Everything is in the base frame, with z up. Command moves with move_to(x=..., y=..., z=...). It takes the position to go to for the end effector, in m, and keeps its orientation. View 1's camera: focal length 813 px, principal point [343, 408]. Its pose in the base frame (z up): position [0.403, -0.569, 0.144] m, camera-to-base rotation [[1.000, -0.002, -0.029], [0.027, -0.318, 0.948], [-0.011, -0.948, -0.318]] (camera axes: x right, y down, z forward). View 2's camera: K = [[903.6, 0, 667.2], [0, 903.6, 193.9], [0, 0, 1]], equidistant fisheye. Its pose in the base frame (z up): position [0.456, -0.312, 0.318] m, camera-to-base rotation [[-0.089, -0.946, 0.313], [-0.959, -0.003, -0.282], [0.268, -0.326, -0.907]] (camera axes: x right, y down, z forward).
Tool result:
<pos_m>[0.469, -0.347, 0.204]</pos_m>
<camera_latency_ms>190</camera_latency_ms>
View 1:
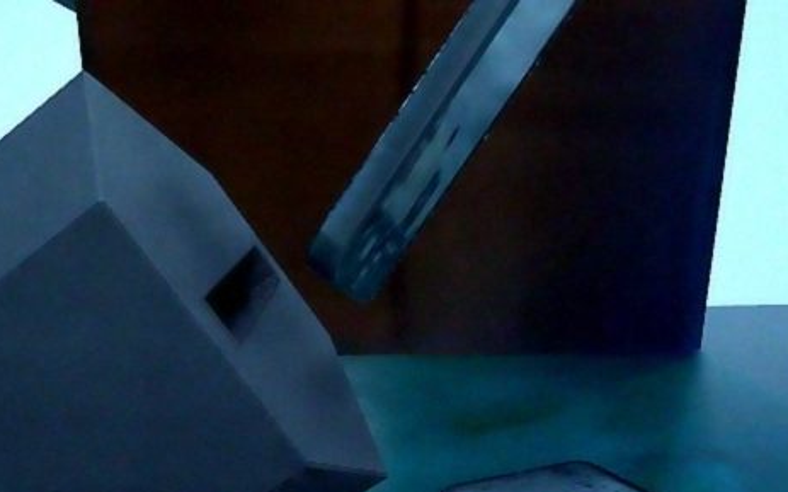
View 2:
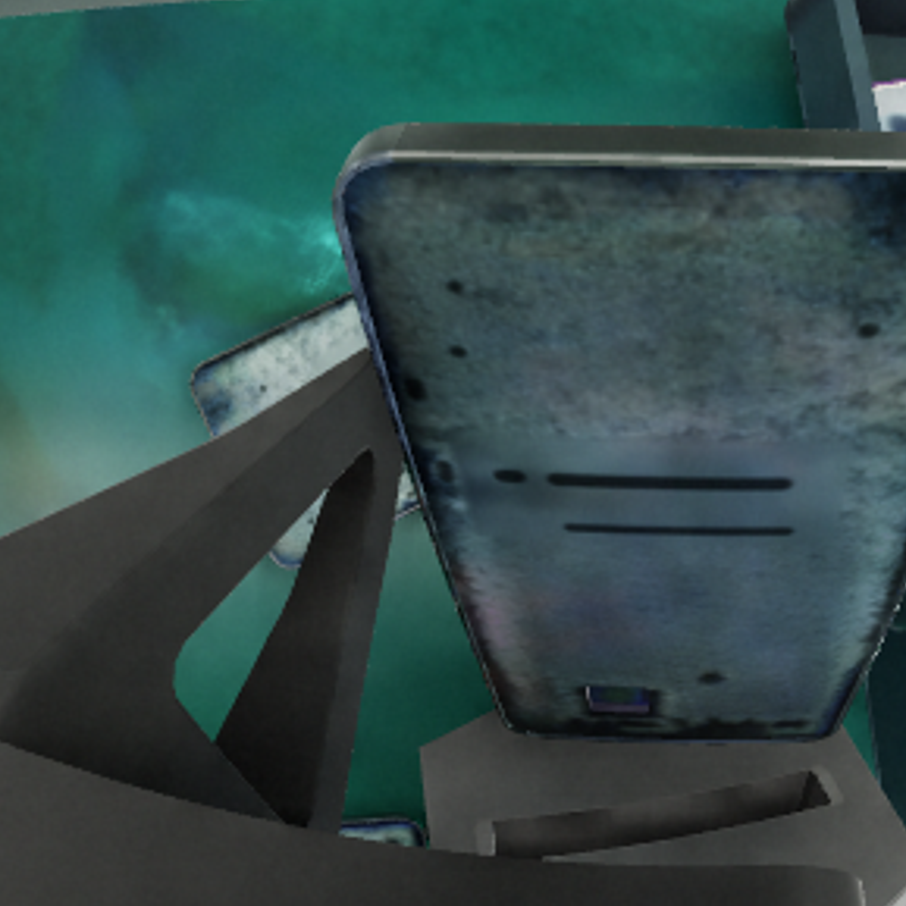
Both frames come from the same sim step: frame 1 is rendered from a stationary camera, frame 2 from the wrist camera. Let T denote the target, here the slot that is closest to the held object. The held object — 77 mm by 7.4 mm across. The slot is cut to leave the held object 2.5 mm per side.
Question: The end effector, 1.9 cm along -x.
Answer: move_to(x=0.450, y=-0.347, z=0.204)
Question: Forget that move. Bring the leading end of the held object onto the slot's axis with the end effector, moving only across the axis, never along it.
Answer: move_to(x=0.461, y=-0.344, z=0.215)
